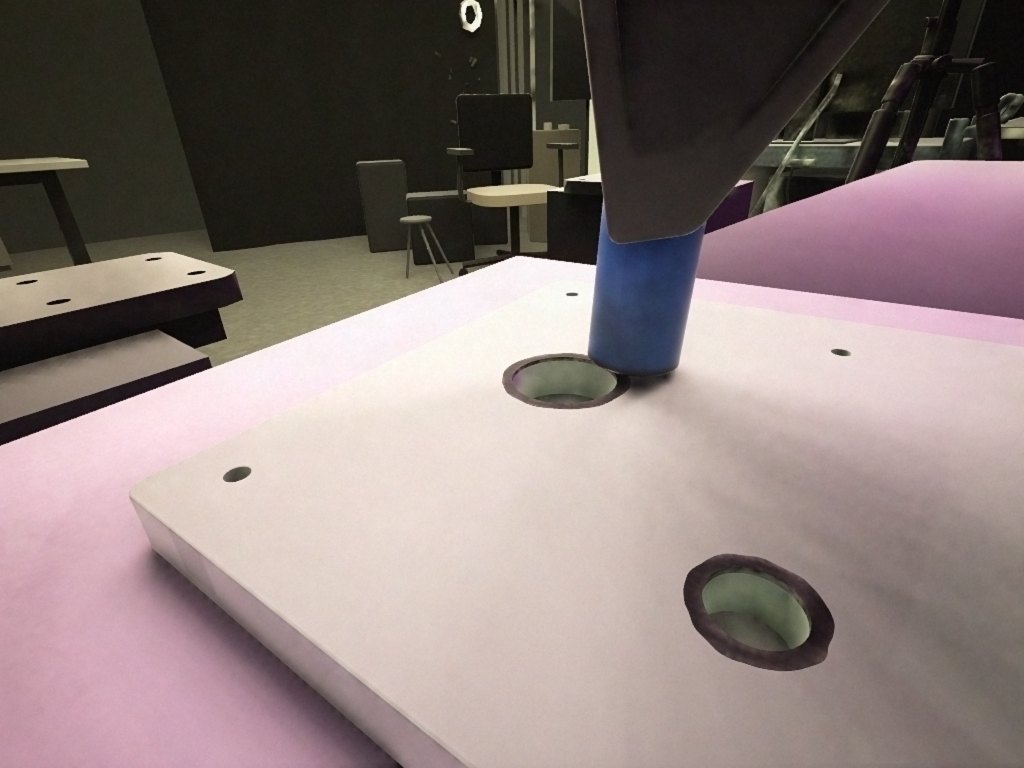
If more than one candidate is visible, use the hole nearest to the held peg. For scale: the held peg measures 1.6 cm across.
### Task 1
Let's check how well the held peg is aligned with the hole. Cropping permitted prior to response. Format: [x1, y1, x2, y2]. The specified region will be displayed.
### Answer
[450, 140, 800, 490]
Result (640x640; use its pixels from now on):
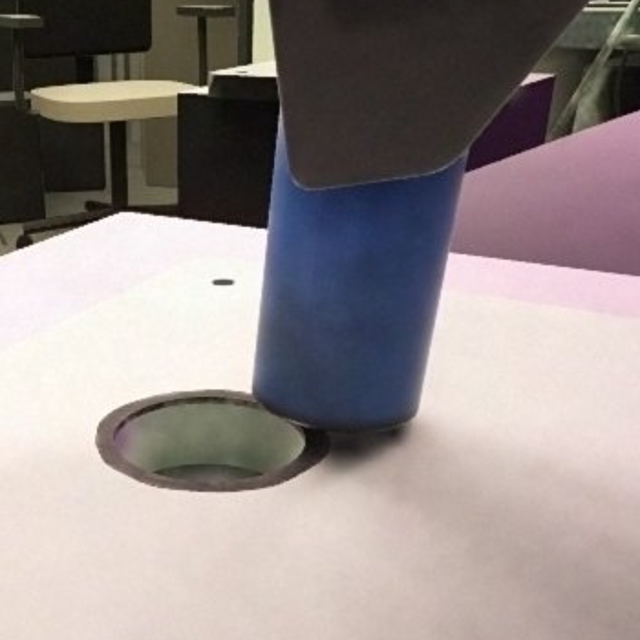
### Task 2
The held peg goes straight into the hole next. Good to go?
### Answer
Not yet. Tilt the held peg's top 4° left, pivoting on its leading end. Move the held peg 11.7 mm left and 5.5 mm towards the camera. Then push it straight in.
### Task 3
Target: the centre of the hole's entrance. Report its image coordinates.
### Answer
(208, 435)
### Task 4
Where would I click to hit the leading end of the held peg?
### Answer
(333, 399)
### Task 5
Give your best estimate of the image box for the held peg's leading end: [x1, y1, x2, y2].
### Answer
[251, 369, 418, 435]
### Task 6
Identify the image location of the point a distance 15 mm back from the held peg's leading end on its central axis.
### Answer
(355, 247)
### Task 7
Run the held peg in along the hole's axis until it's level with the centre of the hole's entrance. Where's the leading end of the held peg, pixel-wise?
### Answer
(331, 415)
